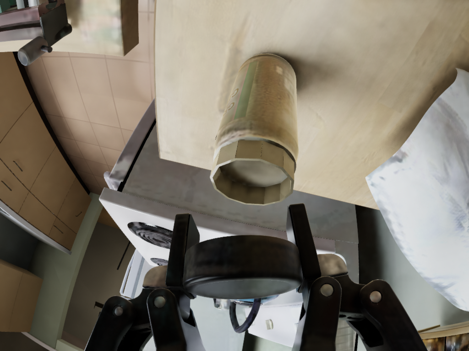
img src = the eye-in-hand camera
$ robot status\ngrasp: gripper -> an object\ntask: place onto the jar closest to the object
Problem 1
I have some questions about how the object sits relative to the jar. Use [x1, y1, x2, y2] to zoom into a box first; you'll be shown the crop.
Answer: [140, 120, 350, 330]
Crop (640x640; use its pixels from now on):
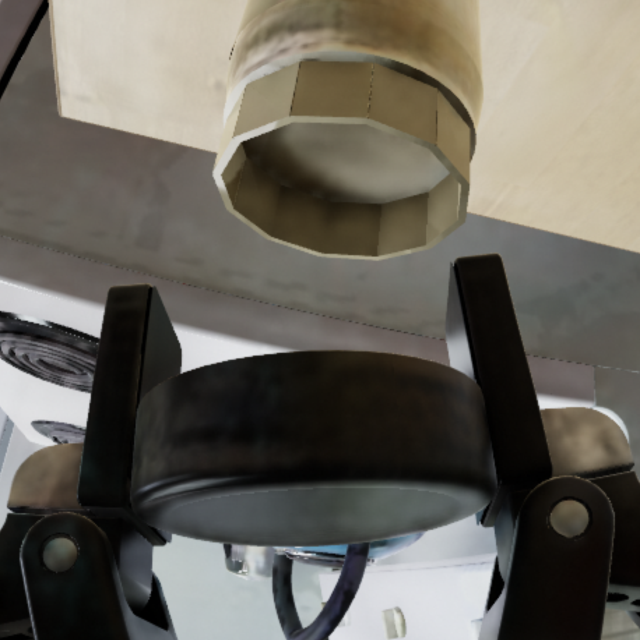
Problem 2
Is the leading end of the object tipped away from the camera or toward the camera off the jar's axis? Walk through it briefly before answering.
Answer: If it were straight, the object would be seen about 75° from end-on
It's seen about 69° from end-on
Its tail end leans 75 - 69 = 6° toward the camera, so its leading end points away from the camera
So: Away
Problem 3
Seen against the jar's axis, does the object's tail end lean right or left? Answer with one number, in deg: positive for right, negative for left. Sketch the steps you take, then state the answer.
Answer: Leading end at (310, 417)
10 mm back along its center line: (313, 484)
If it were straight, that would be at (300, 485)
The difference has a component of 13.1 px right
At about 7.36 px/mm, that's 13.1 / 7.36 = 1.8 mm
Its tail end leans asin(1.8 / 10) = 10° that way, so its leading end points left
So: 10
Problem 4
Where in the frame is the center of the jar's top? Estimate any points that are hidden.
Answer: (340, 198)
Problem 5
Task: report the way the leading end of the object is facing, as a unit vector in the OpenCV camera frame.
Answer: [-0.03, -0.75, 0.66]
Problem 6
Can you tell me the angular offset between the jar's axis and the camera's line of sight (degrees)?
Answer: 57
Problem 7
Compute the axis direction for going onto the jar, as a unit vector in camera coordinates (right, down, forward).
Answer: [0.15, -0.81, 0.57]
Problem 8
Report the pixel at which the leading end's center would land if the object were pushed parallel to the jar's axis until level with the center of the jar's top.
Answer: (341, 199)
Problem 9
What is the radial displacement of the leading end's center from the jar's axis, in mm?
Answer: 0.4
